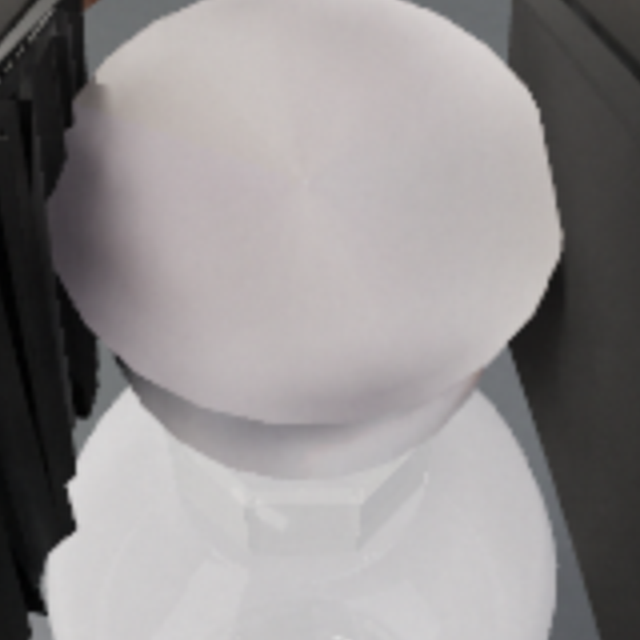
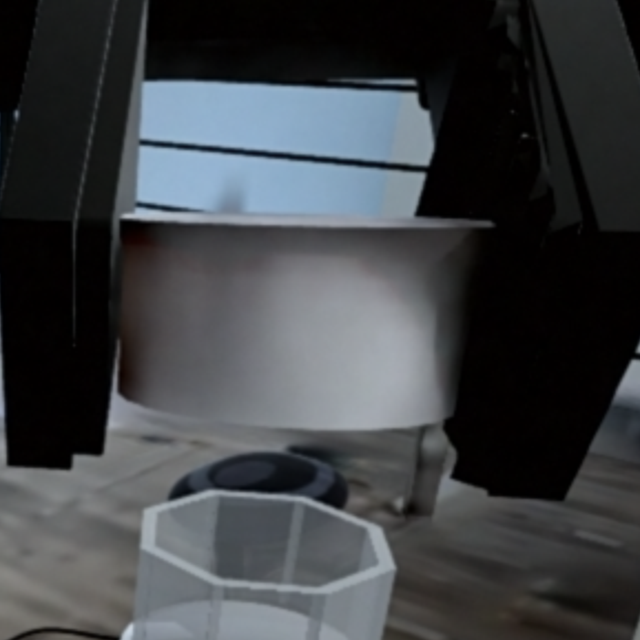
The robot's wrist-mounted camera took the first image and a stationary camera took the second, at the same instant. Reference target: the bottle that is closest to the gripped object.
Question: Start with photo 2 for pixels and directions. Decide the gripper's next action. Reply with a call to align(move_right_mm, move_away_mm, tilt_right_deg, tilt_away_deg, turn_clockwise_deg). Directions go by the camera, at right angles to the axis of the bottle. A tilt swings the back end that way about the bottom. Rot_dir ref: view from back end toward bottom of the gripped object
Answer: align(0.4, -0.1, 1, -7, 0)
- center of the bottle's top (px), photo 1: (299, 380)
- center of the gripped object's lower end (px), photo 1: (303, 289)
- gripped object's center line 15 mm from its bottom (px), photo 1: (304, 186)
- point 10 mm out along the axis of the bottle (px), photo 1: (298, 321)
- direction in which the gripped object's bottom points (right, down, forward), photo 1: [0.05, 0.50, 0.87]
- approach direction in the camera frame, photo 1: [0.06, 0.60, 0.79]
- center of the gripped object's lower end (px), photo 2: (279, 396)
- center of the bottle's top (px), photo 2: (262, 537)
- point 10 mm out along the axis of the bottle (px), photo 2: (276, 445)
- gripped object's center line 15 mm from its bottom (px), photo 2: (299, 236)
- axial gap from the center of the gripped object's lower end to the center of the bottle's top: 15.0 mm
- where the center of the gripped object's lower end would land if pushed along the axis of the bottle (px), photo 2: (259, 536)
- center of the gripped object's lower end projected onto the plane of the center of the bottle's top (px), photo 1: (303, 381)
